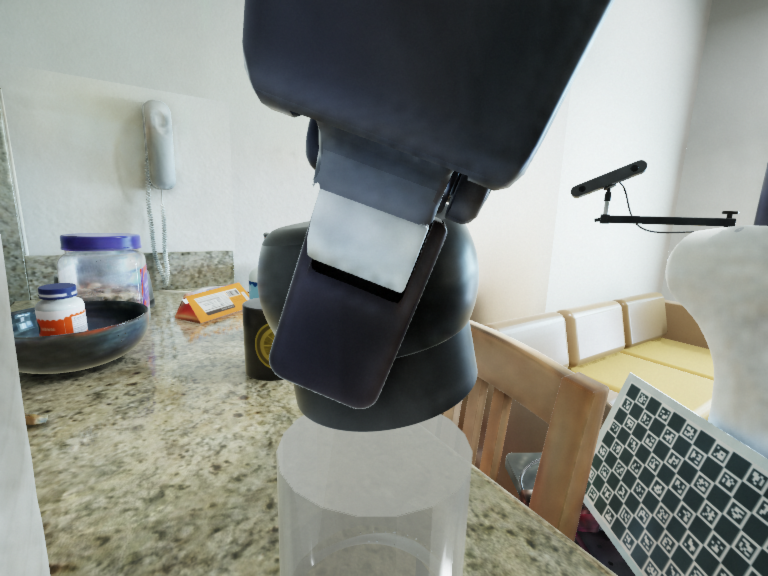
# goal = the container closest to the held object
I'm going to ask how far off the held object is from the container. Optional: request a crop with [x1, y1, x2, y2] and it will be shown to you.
[190, 216, 550, 576]
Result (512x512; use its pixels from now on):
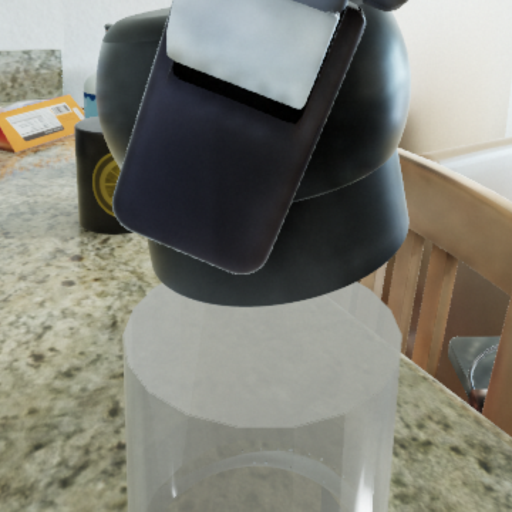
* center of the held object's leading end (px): [279, 229]
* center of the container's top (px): [264, 321]
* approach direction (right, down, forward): [-0.03, 0.98, 0.19]
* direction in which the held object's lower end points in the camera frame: [0.15, 0.96, 0.24]
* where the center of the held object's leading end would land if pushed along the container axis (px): [278, 261]
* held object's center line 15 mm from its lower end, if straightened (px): [281, 152]
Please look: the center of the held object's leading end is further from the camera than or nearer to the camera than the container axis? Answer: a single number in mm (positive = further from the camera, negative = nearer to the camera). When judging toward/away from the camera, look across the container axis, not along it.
19.4
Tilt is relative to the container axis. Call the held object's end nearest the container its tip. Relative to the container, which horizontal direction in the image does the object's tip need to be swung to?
Left
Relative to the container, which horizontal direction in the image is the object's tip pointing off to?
Right
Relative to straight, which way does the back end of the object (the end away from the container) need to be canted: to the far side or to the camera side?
Far side
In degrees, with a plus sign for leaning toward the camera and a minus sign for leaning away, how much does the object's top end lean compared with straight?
+3°
